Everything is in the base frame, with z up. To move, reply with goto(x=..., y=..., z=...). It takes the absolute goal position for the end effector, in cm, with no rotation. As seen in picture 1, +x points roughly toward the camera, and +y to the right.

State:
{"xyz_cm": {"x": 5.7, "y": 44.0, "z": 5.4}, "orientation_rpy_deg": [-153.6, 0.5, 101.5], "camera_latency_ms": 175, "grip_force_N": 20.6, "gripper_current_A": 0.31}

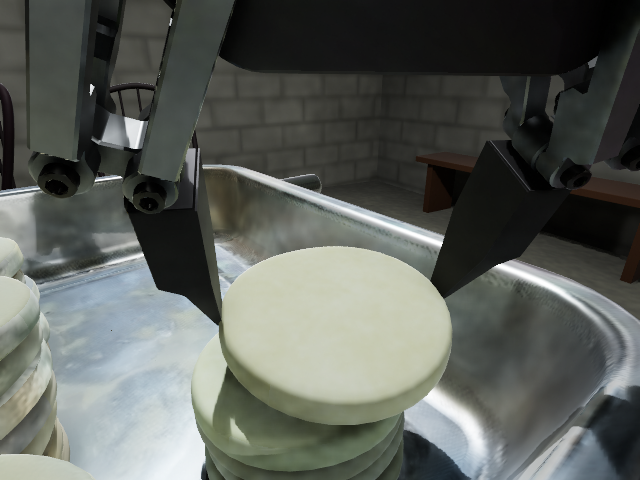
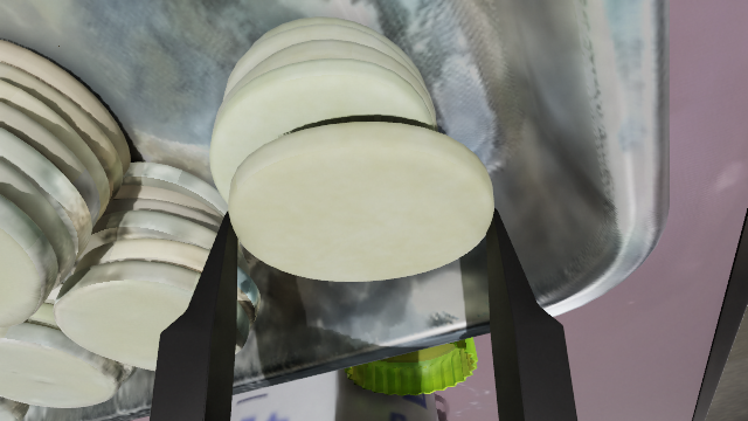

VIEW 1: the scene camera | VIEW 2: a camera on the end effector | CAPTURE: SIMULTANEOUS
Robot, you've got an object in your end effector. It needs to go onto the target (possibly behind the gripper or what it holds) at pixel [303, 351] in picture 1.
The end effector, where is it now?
{"x": 5.7, "y": 44.0, "z": 5.4}

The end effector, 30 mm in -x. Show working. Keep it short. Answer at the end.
Now at {"x": 5.7, "y": 44.0, "z": 5.4}
Move by {"x": -3.0, "y": 0.0, "z": 0.0}
x: 5.7 - 3.0 = 2.7
y: 44.0 + 0.0 = 44.0
z: 5.4 + 0.0 = 5.4
Answer: goto(x=2.7, y=44.0, z=5.4)

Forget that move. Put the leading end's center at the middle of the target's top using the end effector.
goto(x=5.9, y=42.9, z=4.3)
